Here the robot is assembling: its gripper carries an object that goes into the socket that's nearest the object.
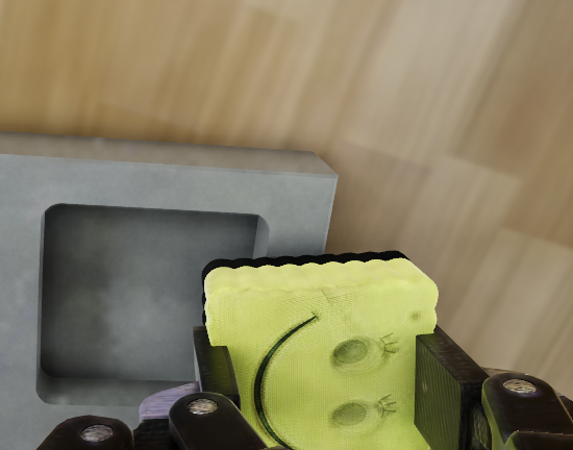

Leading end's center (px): x=304, y=351
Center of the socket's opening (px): x=149, y=313
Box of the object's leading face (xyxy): [199, 248, 409, 447]
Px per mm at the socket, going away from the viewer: 3.6
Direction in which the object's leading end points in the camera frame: [-0.02, -0.25, 0.97]
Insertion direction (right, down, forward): [-0.09, -0.36, 0.93]
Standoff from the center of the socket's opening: 4.5 mm
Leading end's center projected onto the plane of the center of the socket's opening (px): x=299, y=342
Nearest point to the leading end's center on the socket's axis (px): x=150, y=322
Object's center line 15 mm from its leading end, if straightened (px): x=321, y=385
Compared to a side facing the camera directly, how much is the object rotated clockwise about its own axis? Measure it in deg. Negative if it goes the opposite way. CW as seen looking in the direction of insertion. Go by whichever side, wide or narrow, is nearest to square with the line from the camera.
23.8
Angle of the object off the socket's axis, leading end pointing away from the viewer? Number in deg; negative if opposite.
7.5
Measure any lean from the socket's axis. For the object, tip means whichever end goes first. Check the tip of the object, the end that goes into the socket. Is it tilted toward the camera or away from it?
Away from it
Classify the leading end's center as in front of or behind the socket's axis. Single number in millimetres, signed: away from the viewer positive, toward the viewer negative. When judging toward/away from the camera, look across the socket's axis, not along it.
21.2
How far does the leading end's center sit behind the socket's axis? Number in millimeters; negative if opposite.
21.2
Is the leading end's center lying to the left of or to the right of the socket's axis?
Right
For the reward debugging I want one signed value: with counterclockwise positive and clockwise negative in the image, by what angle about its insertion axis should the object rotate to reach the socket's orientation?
-7.3°
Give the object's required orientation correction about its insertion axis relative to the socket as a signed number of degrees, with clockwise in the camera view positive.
7.3°
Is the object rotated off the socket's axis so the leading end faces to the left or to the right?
Right
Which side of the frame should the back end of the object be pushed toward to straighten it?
Right
